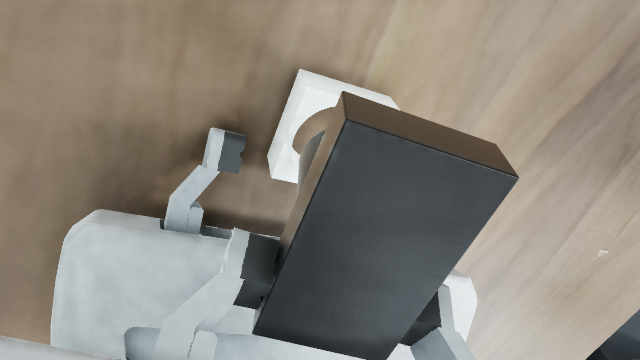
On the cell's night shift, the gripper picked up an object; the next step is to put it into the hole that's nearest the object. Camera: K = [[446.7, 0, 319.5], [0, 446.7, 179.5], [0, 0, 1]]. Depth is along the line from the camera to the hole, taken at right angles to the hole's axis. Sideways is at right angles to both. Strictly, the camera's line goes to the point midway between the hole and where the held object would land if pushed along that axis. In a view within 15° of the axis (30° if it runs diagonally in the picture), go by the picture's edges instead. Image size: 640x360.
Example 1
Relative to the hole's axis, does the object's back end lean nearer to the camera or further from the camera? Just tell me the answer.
nearer
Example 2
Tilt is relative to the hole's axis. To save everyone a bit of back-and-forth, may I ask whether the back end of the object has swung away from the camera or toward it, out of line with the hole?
Toward
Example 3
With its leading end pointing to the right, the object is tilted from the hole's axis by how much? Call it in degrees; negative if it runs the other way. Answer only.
9
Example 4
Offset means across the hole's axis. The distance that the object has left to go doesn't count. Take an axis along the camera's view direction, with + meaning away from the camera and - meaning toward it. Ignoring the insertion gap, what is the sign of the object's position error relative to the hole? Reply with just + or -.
-
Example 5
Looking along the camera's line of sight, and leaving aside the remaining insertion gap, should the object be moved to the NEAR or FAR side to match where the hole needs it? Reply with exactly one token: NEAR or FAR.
FAR
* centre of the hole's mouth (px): [336, 147]
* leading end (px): [342, 165]
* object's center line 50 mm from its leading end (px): [350, 248]
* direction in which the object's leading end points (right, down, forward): [-0.01, -0.55, 0.83]
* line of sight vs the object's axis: 32 degrees
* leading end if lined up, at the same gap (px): [348, 174]
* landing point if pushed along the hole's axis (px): [331, 138]
